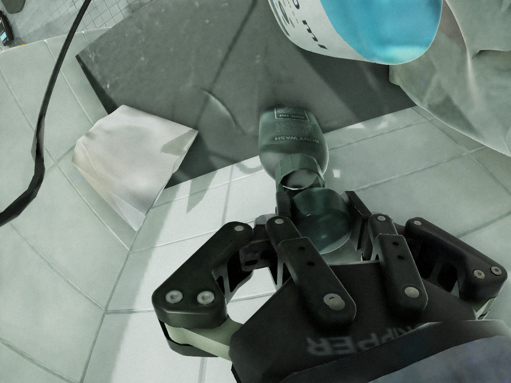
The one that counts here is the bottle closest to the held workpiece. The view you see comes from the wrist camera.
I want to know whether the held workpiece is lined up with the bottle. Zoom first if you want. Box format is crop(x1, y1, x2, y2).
crop(280, 130, 410, 260)
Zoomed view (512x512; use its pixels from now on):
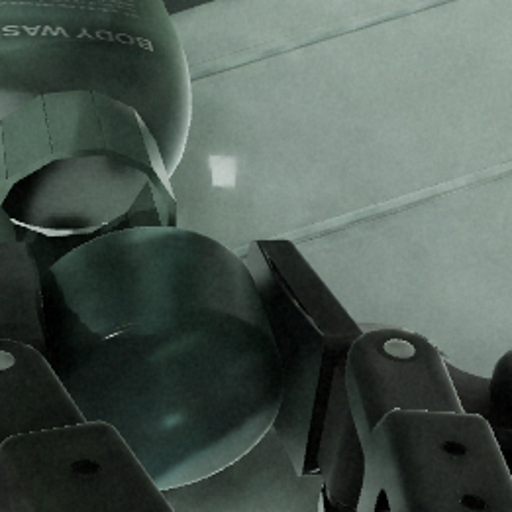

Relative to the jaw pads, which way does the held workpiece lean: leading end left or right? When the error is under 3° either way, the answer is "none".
none

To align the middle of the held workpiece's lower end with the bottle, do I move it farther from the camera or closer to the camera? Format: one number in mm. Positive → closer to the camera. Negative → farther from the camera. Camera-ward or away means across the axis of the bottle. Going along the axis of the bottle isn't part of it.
7

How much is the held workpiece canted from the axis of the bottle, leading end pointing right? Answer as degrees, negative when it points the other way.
0

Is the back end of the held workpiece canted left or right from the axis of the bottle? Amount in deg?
0°

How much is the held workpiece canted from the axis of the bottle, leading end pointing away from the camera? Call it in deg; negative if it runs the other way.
1
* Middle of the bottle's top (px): x=81, y=232
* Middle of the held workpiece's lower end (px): x=140, y=312
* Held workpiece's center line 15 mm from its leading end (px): x=155, y=375
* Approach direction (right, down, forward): [0.02, -0.59, 0.81]
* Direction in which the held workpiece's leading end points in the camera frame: [0.02, -0.57, 0.82]
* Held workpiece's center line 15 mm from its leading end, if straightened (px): x=155, y=377
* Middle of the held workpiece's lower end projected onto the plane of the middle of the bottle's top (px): x=126, y=257
